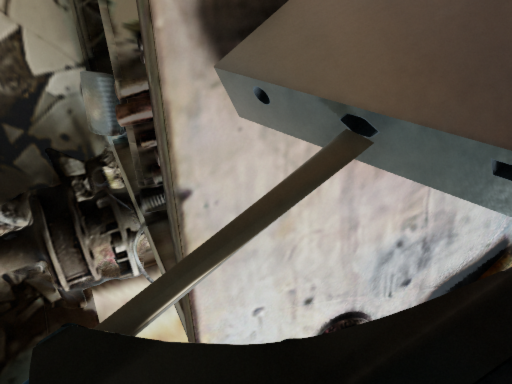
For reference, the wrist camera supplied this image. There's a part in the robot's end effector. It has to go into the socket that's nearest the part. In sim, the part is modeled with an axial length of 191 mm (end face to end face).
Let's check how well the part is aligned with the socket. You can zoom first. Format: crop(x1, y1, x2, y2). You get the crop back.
crop(260, 80, 430, 250)
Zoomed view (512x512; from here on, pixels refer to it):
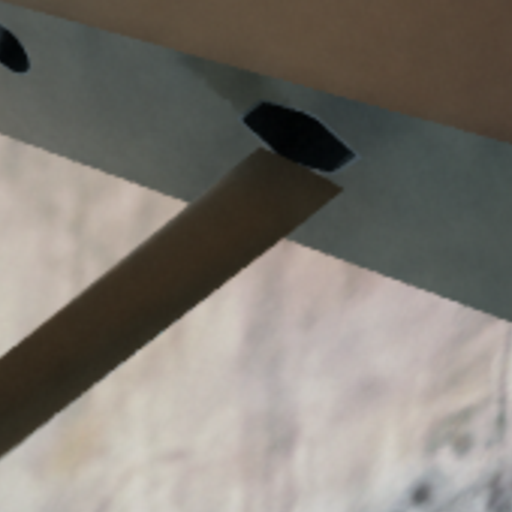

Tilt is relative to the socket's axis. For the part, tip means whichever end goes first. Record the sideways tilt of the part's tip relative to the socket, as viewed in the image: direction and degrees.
Right, 7.5°

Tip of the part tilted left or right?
Right

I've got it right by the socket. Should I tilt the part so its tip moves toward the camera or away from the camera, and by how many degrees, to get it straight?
Tip away from the camera, 4.1°

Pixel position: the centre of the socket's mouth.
(297, 137)

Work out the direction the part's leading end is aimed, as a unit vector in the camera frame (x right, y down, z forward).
[0.77, -0.60, 0.22]

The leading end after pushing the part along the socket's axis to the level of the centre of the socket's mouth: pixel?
(314, 153)
